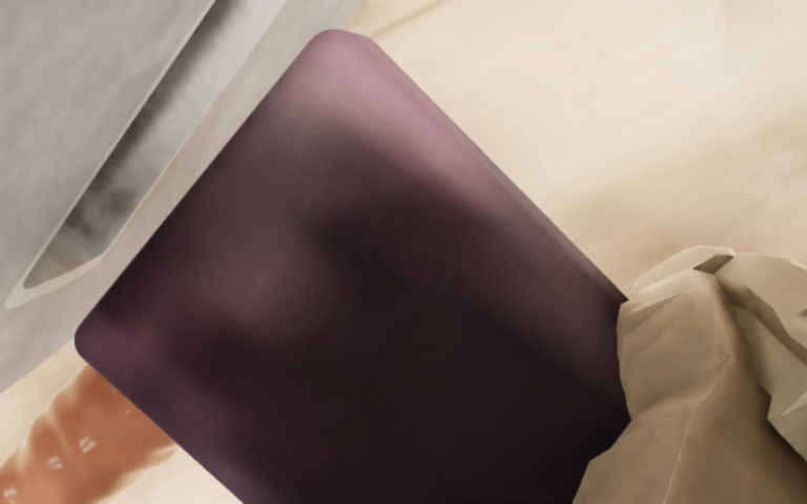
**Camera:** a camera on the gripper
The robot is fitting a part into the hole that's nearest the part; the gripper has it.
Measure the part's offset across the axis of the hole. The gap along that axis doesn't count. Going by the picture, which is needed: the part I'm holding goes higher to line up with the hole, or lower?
higher
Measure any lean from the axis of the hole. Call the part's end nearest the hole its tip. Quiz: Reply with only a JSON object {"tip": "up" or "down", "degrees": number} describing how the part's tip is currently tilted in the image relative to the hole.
{"tip": "up", "degrees": 5}
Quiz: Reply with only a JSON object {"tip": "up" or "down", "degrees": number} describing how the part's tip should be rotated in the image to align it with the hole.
{"tip": "down", "degrees": 5}
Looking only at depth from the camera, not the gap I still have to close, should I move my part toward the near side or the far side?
Toward the far side.
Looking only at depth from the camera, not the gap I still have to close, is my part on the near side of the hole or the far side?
It's on the near side.
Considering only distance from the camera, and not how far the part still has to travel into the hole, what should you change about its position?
Move it farther from the camera
